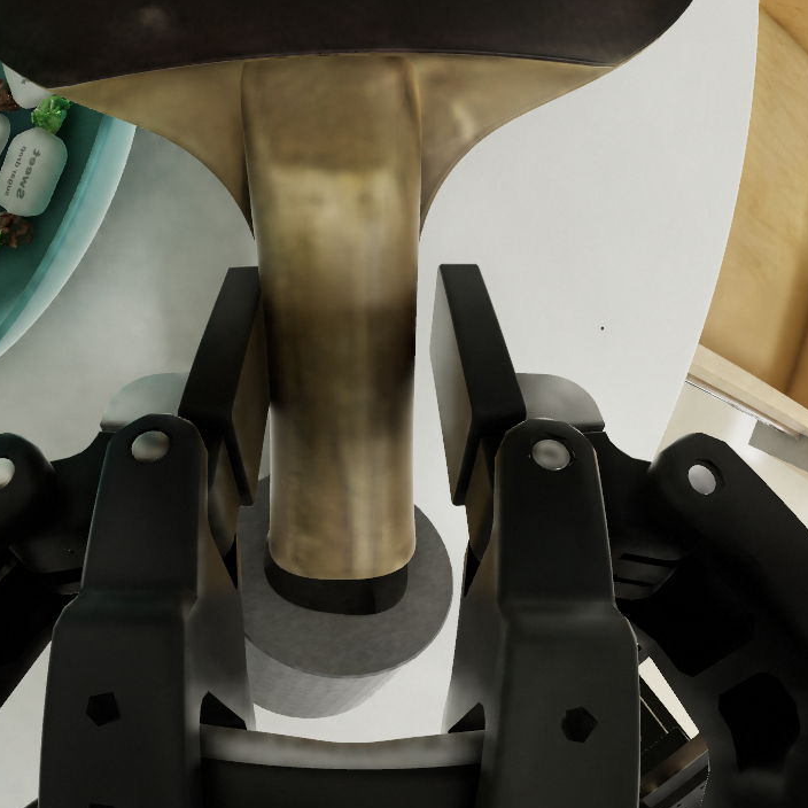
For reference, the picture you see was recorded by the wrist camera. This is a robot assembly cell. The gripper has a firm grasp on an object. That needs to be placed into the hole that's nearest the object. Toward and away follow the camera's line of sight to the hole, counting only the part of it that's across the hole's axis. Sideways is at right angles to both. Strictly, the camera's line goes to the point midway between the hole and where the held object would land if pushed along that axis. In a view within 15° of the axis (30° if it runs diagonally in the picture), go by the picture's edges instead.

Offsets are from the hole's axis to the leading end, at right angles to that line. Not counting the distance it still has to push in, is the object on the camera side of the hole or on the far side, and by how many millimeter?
On the far side, 1 mm.
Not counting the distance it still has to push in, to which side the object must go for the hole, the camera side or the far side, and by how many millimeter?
To the camera side, 1 mm.
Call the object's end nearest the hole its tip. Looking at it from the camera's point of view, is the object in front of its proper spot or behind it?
behind
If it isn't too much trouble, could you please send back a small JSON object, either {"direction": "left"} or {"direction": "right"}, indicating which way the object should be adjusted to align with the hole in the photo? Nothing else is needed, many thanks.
{"direction": "right"}
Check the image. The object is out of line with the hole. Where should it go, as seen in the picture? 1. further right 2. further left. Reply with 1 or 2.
1
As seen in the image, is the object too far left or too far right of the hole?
Too far left
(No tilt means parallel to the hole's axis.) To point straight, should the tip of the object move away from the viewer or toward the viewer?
away
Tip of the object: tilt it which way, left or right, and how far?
17° to the left
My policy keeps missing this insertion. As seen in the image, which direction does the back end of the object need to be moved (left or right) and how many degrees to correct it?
Right, 17 degrees
